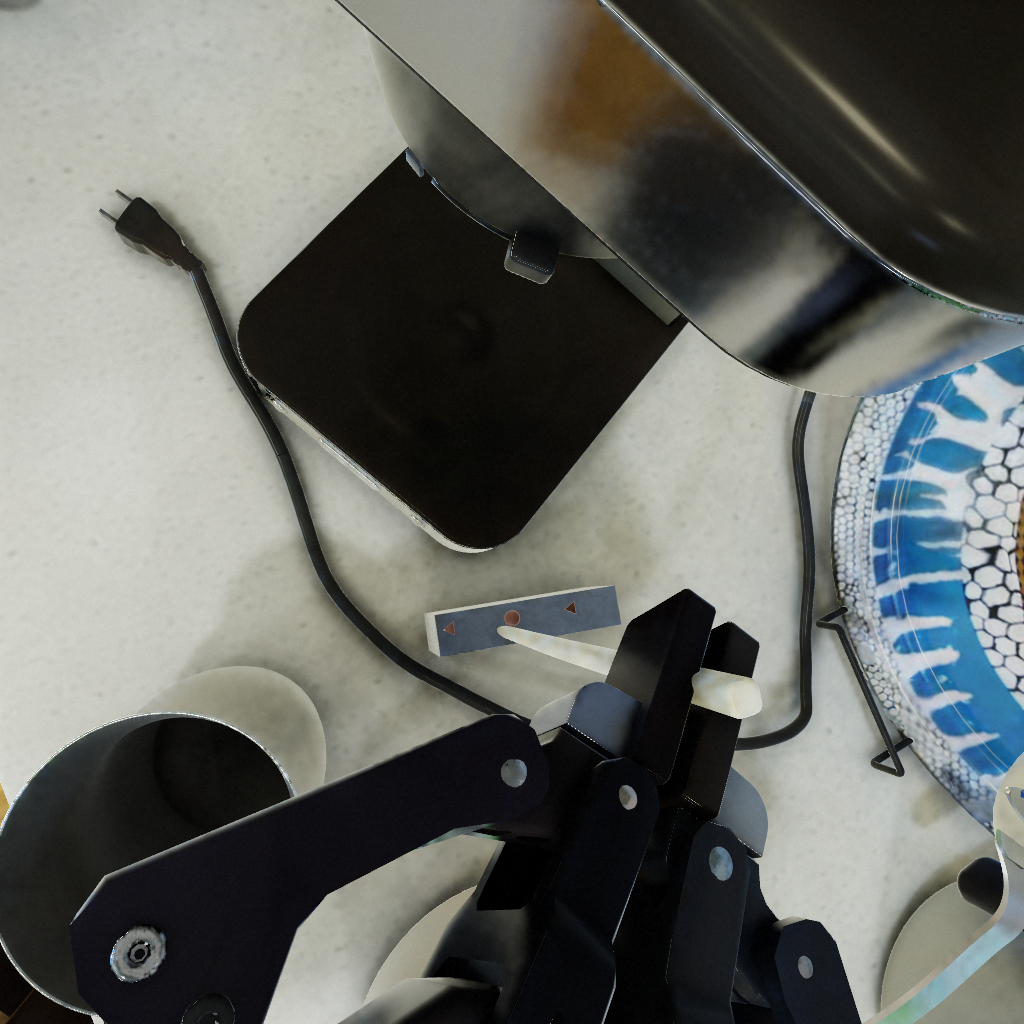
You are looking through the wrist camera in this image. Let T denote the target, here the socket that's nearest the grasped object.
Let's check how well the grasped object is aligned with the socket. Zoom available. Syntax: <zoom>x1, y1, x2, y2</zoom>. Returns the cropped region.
<zoom>440, 580, 540, 680</zoom>
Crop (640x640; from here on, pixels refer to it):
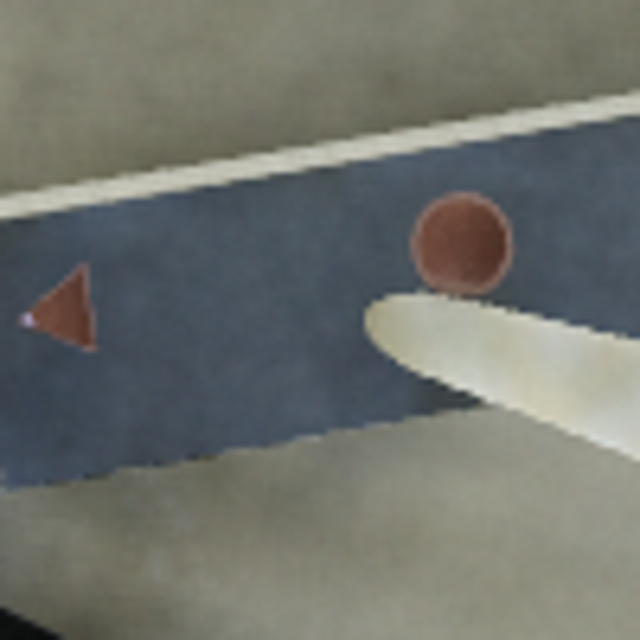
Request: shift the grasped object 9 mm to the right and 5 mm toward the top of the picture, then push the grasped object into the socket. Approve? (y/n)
Yes. It's already straight, so go ahead.
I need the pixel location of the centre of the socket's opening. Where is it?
(462, 245)
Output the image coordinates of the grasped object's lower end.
(380, 319)
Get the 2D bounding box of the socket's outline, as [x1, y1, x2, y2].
[418, 199, 506, 290]
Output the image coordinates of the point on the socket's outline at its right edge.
(507, 245)
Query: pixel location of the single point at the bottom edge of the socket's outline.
(462, 291)
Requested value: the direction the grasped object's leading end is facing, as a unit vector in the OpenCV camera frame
[-0.19, 0.11, 0.97]
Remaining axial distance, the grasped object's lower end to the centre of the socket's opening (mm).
Unclear when looking along the axis: roughly 0 to 22 mm. A look from the side would help.
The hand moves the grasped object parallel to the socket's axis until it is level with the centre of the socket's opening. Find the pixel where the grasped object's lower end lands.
(350, 313)
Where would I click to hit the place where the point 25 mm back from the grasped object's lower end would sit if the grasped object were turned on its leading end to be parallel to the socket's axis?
(457, 333)
